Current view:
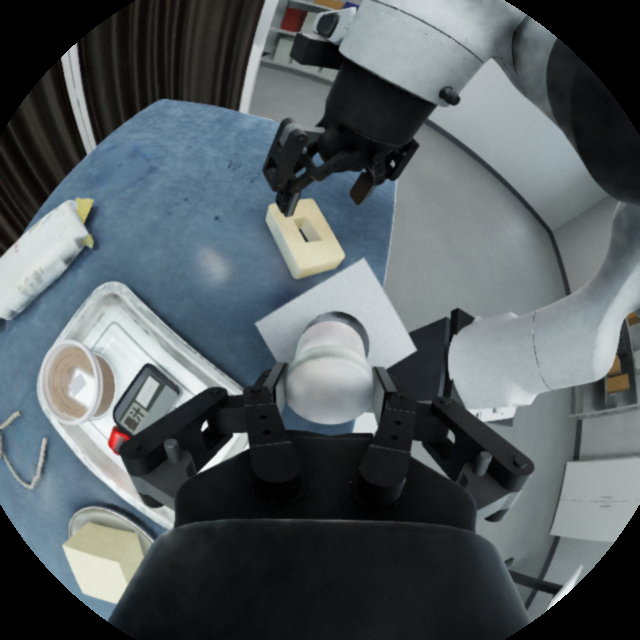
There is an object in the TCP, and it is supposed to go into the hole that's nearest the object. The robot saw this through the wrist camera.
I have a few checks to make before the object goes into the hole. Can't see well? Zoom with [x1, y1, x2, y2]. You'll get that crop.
[280, 300, 410, 430]
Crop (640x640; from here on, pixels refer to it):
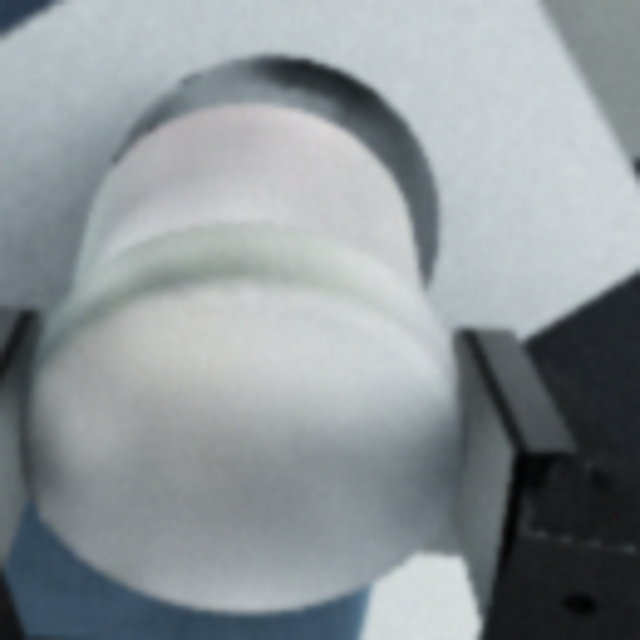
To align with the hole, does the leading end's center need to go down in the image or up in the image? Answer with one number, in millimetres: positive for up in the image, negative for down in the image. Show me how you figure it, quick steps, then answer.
Leading end at (249, 241), hole at (270, 226)
Gap along the axis ≈ 10.2 mm
Pushed straight in, it lands at (251, 231)
Its miss has a component of 5.1 px down in the image
Scale that way ≈ 6.38 px/mm
Offset = 5.1 / 6.38 = 0.8 mm
=> 0.8
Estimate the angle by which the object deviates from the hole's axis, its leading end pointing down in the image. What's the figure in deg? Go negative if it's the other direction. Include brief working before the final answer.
Leading end at (249, 241)
30 mm back along its center line: (245, 367)
If it were straight, that would be at (241, 277)
The difference has a component of 94.5 px down in the image
At about 7.77 px/mm, that's 94.5 / 7.77 = 12.2 mm
Its back end leans asin(12.2 / 30) = 24° that way, so its leading end points up in the image
=> -24
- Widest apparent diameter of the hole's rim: 340 px
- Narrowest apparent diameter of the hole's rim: 334 px
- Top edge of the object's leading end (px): (249, 99)
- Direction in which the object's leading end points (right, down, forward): [0.05, -0.44, 0.90]
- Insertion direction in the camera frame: [0.07, -0.04, 1.00]
